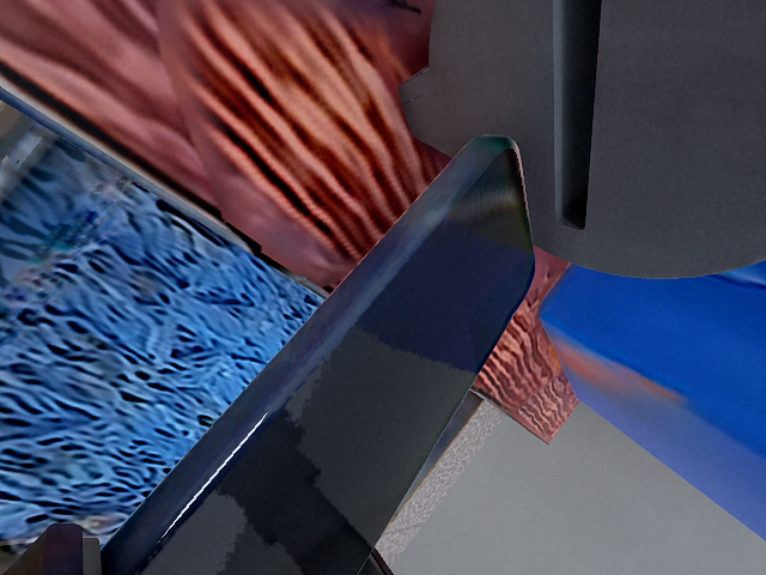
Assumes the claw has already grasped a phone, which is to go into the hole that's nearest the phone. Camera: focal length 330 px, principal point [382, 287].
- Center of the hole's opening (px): [572, 130]
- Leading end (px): [517, 212]
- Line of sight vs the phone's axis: 54°
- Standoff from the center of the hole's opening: 14.0 mm
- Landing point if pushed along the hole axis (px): [546, 185]
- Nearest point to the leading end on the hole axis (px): [538, 161]

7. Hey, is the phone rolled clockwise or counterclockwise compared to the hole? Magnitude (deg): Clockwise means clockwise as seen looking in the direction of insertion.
Clockwise, 1°

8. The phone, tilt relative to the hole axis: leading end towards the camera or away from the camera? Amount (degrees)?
Away, 1°

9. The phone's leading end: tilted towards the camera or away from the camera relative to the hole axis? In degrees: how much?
Away, 1°

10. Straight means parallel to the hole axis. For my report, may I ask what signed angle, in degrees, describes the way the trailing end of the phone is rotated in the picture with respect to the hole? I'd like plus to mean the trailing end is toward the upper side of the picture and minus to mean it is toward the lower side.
-10°

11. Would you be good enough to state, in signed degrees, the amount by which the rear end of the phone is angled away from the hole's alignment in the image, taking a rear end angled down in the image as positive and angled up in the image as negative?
+10°

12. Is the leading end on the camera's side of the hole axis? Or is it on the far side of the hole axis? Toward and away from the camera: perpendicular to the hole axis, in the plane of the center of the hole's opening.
Far side

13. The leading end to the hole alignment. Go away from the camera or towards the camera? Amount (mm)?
Towards, 19.8 mm
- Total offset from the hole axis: 20.8 mm
